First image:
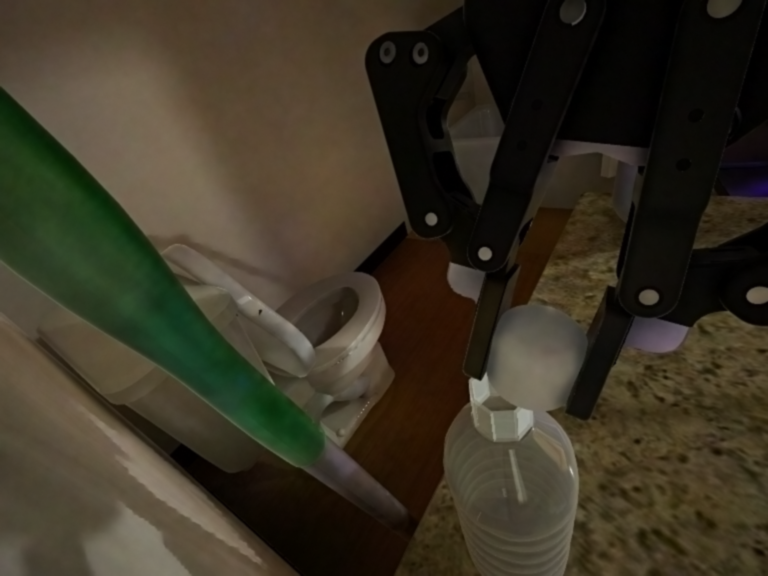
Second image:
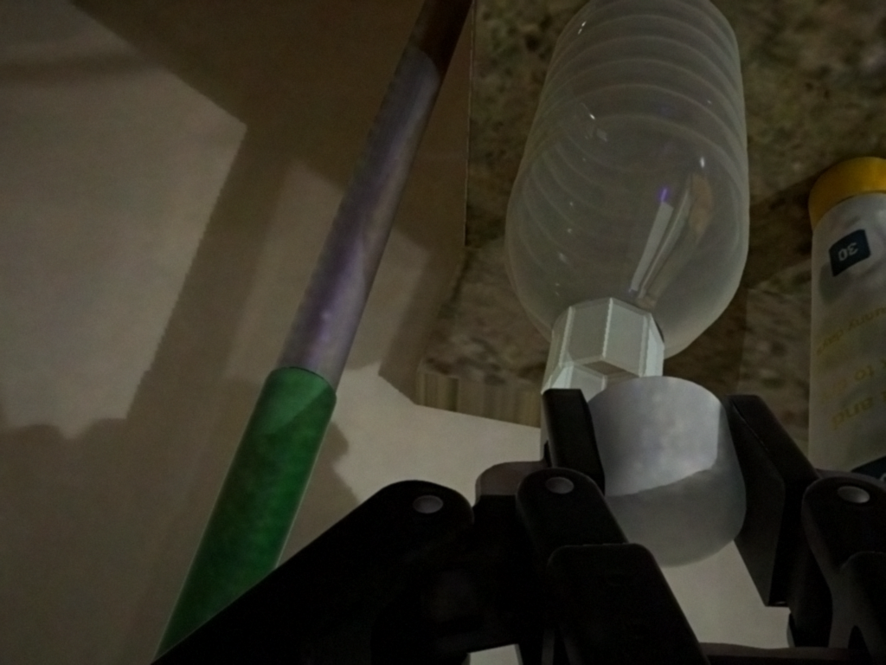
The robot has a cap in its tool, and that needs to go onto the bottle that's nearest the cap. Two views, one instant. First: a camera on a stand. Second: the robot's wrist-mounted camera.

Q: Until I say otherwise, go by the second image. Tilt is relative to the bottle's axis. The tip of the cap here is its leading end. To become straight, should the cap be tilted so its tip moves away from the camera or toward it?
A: It should be tilted so its tip moves toward the camera.

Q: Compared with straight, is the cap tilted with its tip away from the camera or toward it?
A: It's tilted with its tip away from the camera.

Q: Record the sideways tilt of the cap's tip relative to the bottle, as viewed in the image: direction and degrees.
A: Left, 11°

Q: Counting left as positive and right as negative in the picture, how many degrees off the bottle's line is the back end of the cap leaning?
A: -11°

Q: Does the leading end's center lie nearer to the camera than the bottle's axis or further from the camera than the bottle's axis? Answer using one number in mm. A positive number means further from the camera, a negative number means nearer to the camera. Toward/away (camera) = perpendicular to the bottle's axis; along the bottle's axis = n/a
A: -2.2

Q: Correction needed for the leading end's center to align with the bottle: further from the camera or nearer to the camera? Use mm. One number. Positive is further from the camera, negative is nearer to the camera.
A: 2.2
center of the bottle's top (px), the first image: [499, 388]
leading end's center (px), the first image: [528, 374]
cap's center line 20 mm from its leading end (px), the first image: [540, 335]
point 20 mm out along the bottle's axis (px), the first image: [495, 351]
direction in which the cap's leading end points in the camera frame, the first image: [0.07, 0.75, 0.65]
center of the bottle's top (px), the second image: [599, 399]
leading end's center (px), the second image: [649, 432]
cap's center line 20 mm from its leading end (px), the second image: [665, 515]
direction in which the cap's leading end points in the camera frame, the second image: [0.05, -0.62, 0.78]
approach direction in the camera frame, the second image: [0.23, -0.64, 0.74]
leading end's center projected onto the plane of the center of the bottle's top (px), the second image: [652, 397]
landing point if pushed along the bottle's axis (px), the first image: [529, 390]

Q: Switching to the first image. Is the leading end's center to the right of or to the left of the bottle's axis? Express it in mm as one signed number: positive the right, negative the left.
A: 10.3

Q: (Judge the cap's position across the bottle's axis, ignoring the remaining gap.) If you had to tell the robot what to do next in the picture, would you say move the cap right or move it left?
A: I'd say move it left.

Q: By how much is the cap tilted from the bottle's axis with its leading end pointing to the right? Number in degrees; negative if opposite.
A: -11
